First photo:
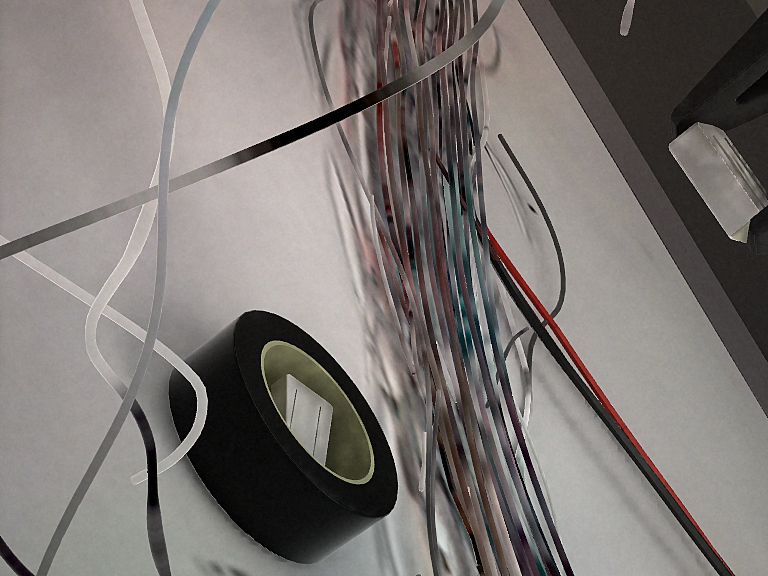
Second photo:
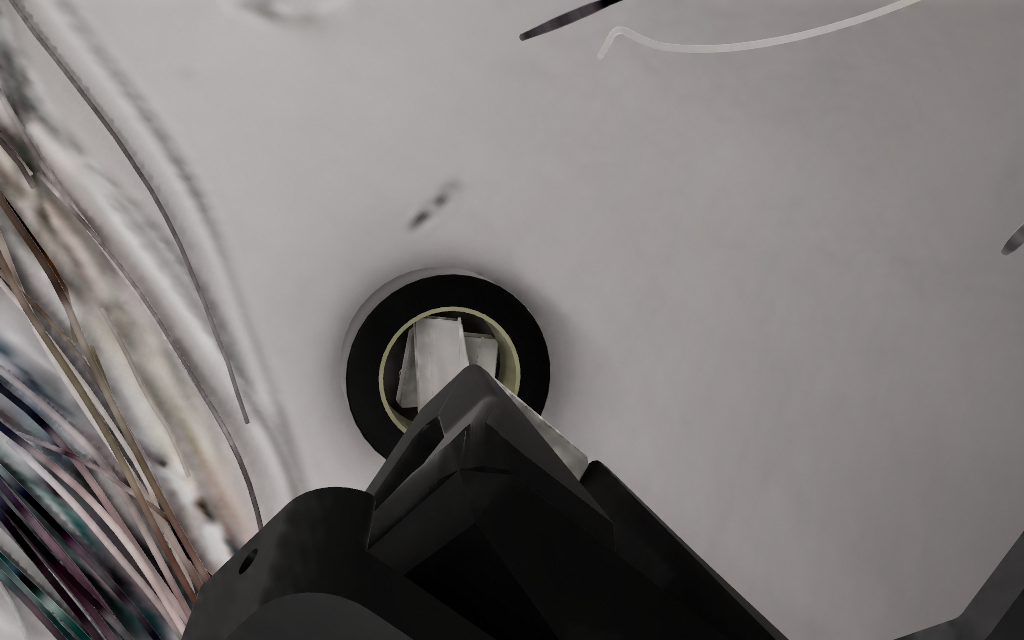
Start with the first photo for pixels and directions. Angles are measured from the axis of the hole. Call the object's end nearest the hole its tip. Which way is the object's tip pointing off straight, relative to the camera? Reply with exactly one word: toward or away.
toward
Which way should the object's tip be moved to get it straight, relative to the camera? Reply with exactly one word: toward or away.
away
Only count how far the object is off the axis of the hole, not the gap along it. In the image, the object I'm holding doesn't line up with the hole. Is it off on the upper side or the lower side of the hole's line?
lower
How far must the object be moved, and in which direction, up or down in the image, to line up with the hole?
11.7 mm up
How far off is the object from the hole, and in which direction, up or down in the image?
11.7 mm down
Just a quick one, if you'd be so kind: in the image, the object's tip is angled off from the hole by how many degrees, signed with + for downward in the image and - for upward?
+3°
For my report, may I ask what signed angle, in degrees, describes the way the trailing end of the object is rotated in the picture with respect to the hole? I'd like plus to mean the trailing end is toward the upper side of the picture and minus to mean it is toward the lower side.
+3°
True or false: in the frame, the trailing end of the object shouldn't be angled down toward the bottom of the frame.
False
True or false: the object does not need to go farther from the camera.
False
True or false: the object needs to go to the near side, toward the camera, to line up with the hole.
False
